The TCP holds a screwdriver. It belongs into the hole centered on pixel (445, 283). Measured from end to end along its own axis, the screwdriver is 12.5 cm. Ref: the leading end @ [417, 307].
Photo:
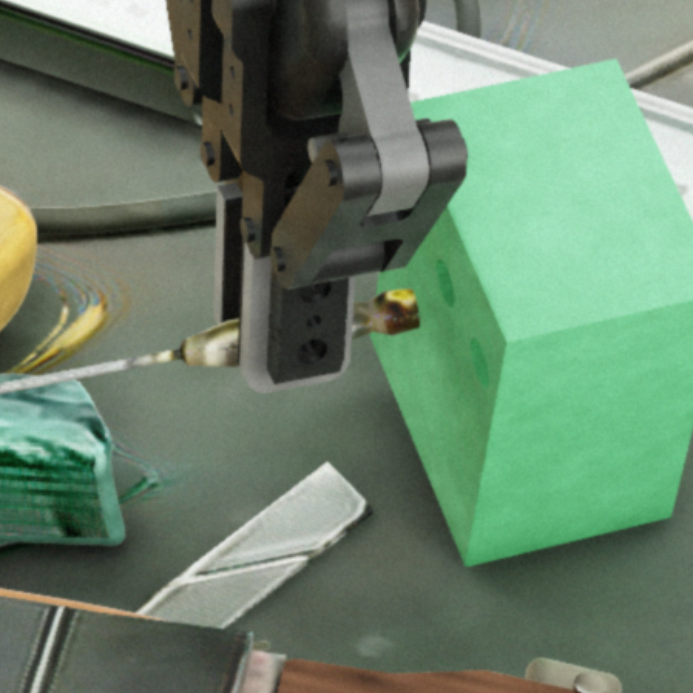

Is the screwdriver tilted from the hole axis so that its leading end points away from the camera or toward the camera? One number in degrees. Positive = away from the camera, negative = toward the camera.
1

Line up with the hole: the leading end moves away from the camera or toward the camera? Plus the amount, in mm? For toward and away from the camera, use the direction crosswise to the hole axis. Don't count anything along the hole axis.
toward, 7.2 mm
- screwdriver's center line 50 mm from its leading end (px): [186, 352]
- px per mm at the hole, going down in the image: 4.9
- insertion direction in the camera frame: [0.93, -0.20, 0.30]
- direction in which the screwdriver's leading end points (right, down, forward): [0.93, -0.17, 0.32]
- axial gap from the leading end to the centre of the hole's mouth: 4.9 mm
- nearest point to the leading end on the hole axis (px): [423, 288]
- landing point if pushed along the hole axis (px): [440, 302]
